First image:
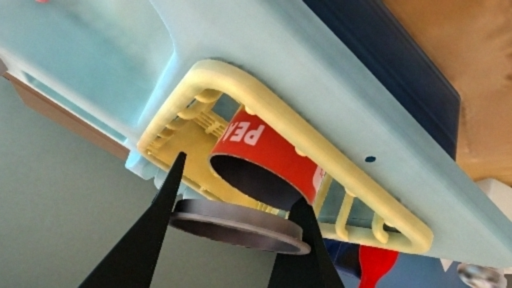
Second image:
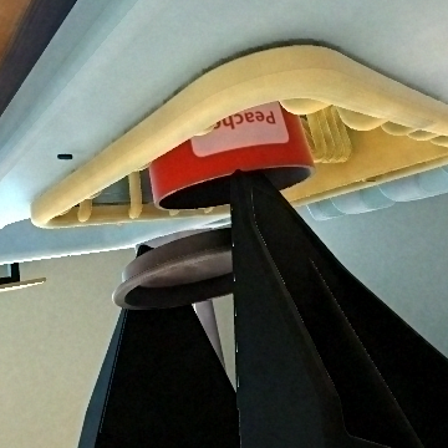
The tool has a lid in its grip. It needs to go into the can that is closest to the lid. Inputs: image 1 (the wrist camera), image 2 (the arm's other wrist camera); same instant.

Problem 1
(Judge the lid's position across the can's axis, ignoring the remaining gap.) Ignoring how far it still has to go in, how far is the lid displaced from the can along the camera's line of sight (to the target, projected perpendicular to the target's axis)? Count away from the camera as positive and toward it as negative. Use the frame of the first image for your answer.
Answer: -18 mm
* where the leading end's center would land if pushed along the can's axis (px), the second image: [188, 196]
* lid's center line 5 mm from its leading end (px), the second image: [205, 273]
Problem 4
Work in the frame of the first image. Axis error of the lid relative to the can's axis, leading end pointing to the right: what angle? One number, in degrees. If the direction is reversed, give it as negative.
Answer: -15.0
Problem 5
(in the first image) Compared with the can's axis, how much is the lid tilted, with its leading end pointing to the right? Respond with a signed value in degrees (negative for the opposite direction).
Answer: -15.0
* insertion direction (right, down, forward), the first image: [0.45, -0.80, 0.40]
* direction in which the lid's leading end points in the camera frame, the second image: [-0.21, -0.85, 0.49]
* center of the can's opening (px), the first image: [257, 185]
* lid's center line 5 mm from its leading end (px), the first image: [236, 230]
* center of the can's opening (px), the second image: [233, 190]
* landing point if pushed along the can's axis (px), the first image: [261, 175]
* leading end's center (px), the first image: [239, 218]
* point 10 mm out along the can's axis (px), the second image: [239, 215]
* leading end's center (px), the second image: [201, 259]
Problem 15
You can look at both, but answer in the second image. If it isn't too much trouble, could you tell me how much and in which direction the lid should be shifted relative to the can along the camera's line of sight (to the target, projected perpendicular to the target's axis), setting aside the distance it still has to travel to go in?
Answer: 6 mm away from the camera
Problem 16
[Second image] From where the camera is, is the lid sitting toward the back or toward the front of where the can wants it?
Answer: front
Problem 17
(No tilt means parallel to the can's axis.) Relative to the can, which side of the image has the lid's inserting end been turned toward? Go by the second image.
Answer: Left
